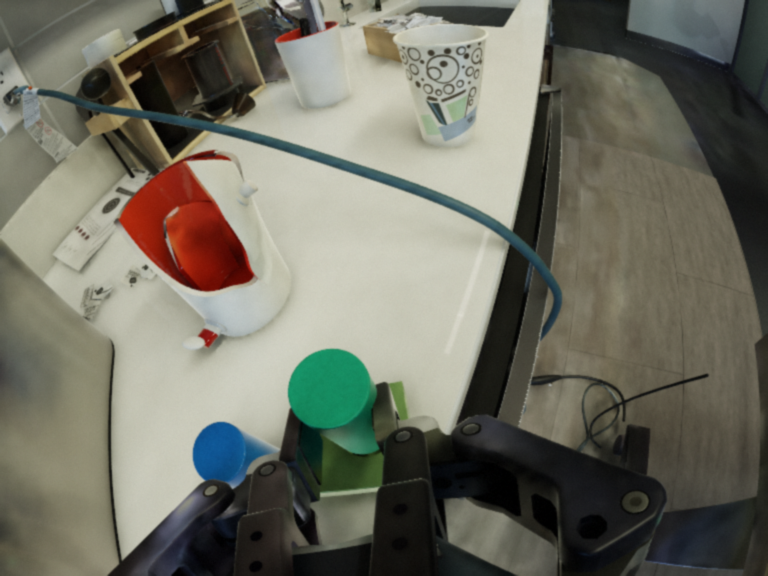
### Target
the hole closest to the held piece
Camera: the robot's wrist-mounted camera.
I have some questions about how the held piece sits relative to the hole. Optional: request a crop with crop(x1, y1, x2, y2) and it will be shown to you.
crop(300, 360, 420, 480)
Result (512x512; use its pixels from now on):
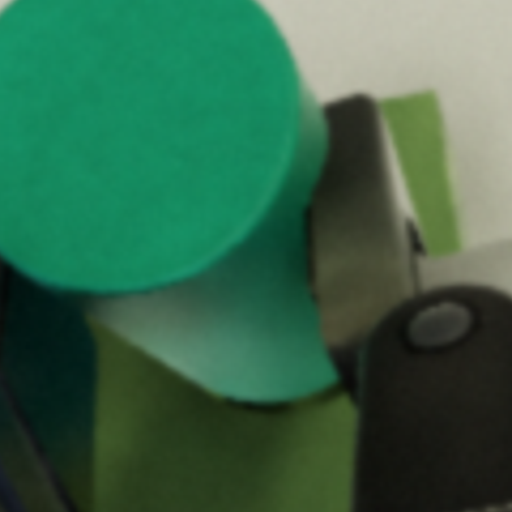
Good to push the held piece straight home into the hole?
Yes. It's lined up and straight, so slide it straight in.
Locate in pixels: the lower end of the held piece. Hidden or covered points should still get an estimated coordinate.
[269, 278]
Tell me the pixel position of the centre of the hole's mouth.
[280, 288]
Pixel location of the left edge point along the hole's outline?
[157, 290]
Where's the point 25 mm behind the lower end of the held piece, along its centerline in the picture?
[219, 226]
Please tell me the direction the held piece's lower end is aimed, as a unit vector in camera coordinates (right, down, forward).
[0.15, 0.56, 0.82]
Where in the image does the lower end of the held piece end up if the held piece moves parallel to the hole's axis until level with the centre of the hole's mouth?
[280, 291]
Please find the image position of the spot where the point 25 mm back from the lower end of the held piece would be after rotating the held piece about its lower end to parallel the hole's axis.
[215, 218]
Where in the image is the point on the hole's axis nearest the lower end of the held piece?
[269, 276]
